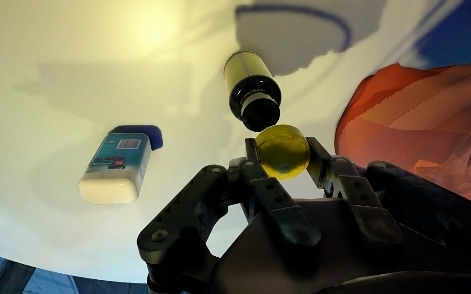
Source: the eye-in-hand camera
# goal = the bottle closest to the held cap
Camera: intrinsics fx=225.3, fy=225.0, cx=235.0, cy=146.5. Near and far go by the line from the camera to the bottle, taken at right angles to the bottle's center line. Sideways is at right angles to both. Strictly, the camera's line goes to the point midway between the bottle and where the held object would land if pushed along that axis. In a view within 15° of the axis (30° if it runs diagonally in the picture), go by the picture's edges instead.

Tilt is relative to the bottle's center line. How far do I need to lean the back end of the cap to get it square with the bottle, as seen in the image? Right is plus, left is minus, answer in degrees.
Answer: 4°
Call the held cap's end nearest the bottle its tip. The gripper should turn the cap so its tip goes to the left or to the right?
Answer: So the tip goes to the left.
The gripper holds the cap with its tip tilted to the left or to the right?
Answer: The tip is tilted to the right.
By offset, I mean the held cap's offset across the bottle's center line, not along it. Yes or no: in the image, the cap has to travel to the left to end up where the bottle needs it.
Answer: Yes
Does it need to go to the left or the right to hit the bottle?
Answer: left
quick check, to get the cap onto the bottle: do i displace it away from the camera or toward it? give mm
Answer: toward the camera, 9.6 mm
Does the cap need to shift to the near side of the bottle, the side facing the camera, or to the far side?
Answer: near
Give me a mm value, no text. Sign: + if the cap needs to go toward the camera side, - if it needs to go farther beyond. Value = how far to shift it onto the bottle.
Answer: 9.6
